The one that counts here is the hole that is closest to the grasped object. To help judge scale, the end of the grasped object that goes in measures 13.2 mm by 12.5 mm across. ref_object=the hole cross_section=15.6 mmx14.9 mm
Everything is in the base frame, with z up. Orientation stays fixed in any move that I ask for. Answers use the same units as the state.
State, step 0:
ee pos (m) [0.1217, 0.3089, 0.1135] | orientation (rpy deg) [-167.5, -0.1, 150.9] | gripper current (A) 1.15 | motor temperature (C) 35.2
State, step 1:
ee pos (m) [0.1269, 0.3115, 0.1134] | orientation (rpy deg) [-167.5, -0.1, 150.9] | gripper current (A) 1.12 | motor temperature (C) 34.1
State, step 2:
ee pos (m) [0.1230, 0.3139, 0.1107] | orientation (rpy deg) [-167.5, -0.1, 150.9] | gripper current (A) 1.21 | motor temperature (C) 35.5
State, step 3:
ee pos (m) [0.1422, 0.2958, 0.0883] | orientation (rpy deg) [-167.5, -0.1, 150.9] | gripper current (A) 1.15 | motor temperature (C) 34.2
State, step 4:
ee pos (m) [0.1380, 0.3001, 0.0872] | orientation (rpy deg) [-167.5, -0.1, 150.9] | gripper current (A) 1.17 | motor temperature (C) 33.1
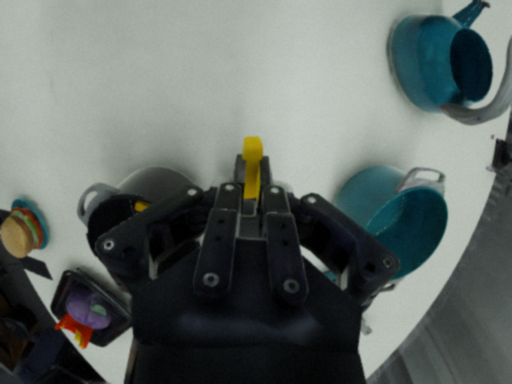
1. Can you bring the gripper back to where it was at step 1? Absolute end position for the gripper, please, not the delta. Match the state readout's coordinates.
[0.1269, 0.3115, 0.1134]
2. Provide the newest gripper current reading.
1.17 A
